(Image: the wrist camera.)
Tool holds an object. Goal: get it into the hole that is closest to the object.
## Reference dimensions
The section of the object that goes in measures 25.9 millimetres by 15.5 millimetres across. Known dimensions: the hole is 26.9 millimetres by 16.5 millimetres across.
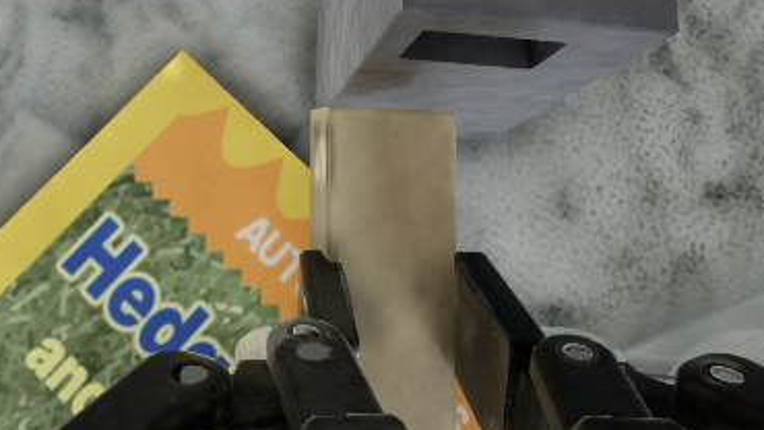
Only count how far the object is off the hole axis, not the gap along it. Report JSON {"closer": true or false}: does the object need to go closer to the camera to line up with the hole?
{"closer": true}
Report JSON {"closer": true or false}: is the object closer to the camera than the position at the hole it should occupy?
{"closer": false}
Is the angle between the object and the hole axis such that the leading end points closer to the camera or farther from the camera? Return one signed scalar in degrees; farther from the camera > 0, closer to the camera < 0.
-14
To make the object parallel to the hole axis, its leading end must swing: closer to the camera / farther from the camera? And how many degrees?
14° farther
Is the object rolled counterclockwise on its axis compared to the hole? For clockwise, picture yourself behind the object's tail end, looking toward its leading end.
no
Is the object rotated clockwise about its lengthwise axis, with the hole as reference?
yes
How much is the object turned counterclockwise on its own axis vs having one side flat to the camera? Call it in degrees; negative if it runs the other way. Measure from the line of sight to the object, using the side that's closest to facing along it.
-17
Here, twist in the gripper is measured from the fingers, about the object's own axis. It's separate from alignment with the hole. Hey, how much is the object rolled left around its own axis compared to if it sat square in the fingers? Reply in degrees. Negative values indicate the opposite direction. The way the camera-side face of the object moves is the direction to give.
-8
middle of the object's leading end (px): [380, 110]
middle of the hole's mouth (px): [480, 50]
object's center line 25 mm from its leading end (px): [378, 237]
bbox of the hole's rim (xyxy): [398, 29, 569, 69]
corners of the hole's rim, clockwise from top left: [422, 29], [569, 42], [531, 69], [398, 58]
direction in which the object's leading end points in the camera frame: [0.02, -1.00, 0.05]
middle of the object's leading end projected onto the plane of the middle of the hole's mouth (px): [381, 65]
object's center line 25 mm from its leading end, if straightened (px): [378, 237]
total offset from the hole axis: 20.6 mm
